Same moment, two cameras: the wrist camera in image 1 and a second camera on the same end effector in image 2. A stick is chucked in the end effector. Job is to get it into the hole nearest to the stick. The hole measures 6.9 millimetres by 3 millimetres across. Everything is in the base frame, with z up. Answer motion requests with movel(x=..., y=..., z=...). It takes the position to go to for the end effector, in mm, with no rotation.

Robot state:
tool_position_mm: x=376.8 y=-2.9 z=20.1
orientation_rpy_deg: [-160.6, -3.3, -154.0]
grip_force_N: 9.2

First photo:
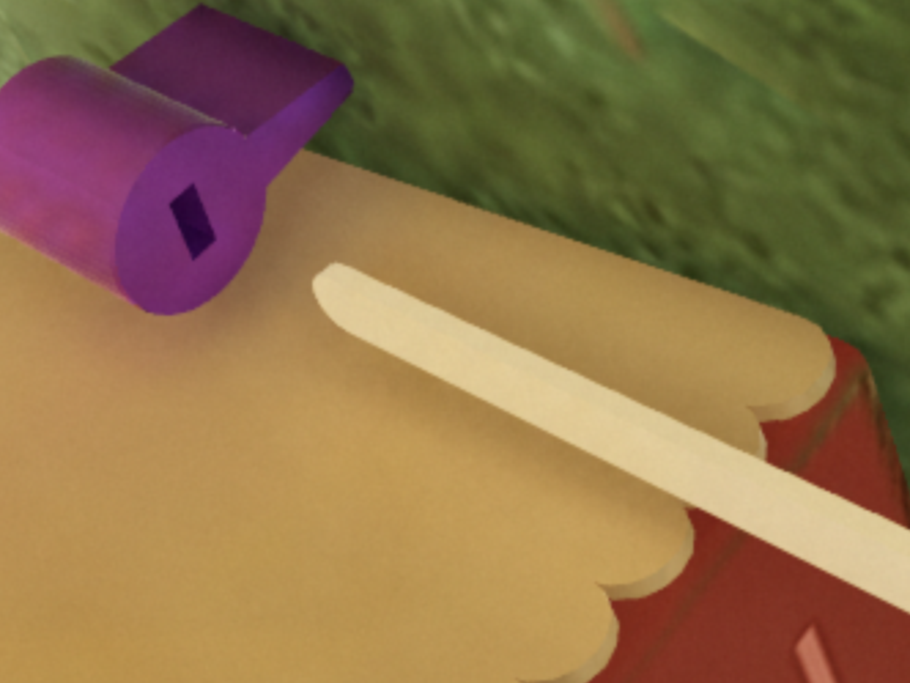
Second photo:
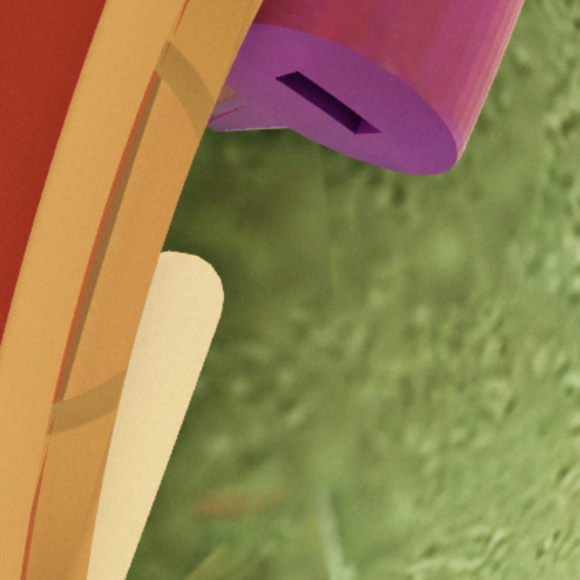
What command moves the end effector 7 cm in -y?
movel(x=376.8, y=-72.9, z=20.1)

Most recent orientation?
[-160.6, -3.3, -154.0]
